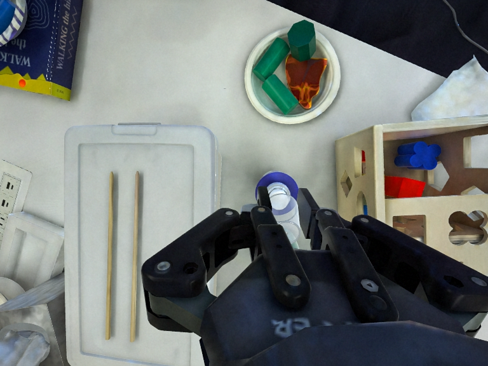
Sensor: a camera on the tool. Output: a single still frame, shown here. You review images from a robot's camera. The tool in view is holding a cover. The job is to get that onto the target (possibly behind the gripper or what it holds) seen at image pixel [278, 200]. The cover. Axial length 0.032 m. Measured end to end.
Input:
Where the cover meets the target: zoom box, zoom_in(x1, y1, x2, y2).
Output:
zoom_in(230, 170, 330, 270)
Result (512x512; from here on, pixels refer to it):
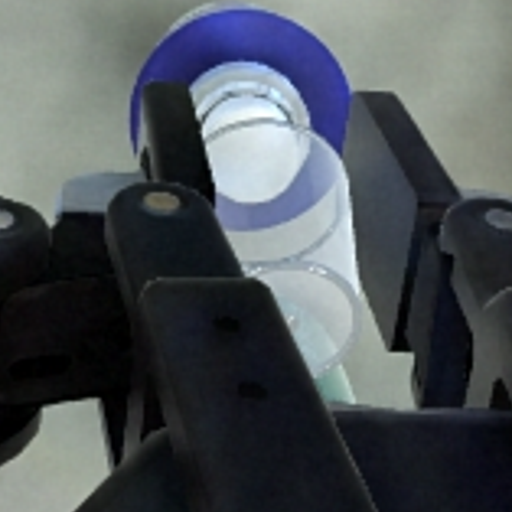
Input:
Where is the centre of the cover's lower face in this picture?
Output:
(260, 193)
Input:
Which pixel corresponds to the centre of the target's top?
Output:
(250, 155)
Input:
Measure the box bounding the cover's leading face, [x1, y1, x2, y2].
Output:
[174, 117, 347, 265]
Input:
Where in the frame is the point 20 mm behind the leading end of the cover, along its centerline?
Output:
(276, 271)
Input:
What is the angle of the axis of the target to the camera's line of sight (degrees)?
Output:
9
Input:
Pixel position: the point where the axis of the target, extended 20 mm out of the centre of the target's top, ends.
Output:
(255, 174)
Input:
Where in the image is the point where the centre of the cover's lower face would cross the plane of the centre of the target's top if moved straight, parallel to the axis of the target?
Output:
(250, 158)
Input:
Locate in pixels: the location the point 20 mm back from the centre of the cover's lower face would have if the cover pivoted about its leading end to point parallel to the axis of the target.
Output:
(268, 221)
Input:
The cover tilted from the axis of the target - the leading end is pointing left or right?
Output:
left
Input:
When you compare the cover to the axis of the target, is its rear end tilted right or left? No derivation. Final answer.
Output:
right
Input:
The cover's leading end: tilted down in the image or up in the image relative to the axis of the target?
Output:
up
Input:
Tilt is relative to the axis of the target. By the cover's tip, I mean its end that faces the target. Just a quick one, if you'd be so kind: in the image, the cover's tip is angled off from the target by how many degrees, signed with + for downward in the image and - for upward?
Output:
-20°
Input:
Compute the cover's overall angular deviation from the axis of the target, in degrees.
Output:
21
